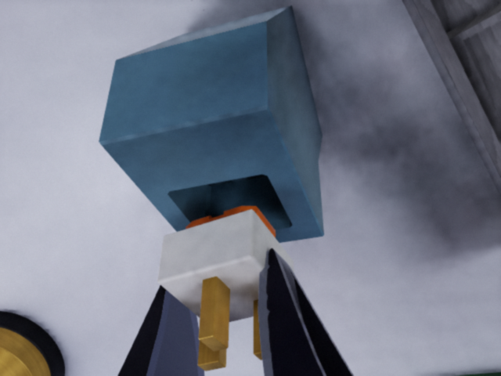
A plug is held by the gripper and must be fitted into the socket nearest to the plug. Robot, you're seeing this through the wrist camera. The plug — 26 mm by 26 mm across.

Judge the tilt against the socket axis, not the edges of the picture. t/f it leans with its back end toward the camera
true
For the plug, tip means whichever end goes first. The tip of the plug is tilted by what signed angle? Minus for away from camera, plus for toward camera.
-6°
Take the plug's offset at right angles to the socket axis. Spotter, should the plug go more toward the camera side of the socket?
Yes
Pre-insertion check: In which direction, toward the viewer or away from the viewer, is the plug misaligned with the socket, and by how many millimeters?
Away from the viewer, 3.4 mm
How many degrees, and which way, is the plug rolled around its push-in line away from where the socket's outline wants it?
8° counterclockwise.
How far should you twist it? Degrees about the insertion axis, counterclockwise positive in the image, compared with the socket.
-8
